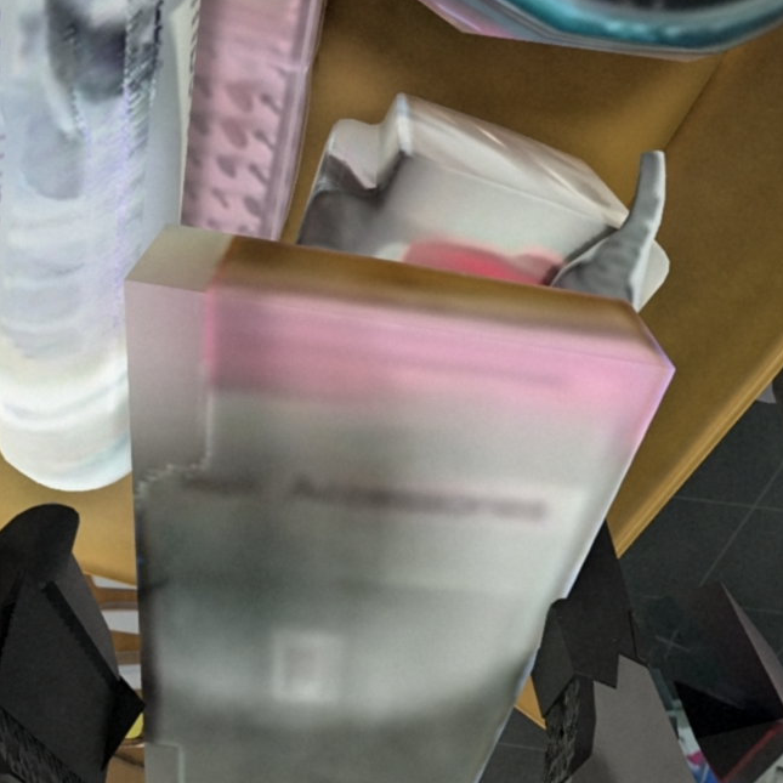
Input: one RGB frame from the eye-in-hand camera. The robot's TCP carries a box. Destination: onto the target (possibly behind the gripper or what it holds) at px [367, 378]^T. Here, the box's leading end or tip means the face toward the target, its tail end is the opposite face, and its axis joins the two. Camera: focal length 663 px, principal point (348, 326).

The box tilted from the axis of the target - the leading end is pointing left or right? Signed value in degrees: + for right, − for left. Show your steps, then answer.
Leading end at (339, 568)
10 mm back along its center line: (336, 611)
If it were straight, that would be at (335, 611)
The difference has a component of 0.4 px right
At about 5.23 px/mm, that's 0.4 / 5.23 = 0.1 mm
Its tail end leans asin(0.1 / 10) = 1° that way, so its leading end points left
=> -1
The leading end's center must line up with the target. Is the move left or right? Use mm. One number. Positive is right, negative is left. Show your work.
Leading end at (339, 568), target at (367, 378)
Gap along the axis ≈ 74.1 mm
Pushed straight on, it lands at (355, 366)
Its miss has a component of 13.2 px left
Scale that way ≈ 3.31 px/mm
Offset = 13.2 / 3.31 = 4.0 mm
=> 4.0
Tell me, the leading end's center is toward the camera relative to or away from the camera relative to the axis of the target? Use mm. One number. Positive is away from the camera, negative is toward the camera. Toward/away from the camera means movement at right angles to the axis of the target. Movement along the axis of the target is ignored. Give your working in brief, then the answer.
Leading end at (339, 568), target at (367, 378)
Gap along the axis ≈ 74.1 mm
Pushed straight on, it lands at (355, 366)
Its miss has a component of 10.8 px toward the camera
Scale that way ≈ 2.74 px/mm
Offset = 10.8 / 2.74 = 3.9 mm
=> -3.9
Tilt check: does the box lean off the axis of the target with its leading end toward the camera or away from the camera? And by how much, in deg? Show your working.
If it were straight, the box would be seen about 50° from end-on
It's seen about 51° from end-on
Its tail end leans 51 - 50 = 1° away from the camera, so its leading end points toward the camera
=> Toward, 1°
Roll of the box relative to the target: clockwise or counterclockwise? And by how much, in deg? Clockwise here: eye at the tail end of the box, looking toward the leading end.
Counterclockwise, 13°
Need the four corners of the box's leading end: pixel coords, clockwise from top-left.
(166, 222), (631, 292), (438, 765), (165, 731)
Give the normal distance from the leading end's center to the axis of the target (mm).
5.6 mm
